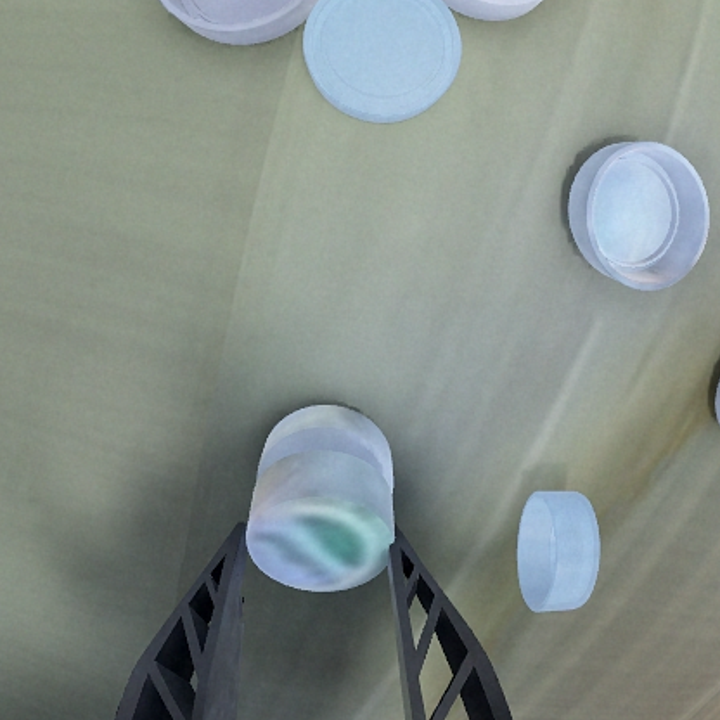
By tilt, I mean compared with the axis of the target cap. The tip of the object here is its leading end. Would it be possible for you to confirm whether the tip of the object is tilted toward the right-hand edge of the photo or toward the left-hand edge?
It is tilted toward the left-hand edge.
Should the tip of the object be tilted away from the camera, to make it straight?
Yes
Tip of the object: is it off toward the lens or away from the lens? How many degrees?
Toward the lens, 10.1°
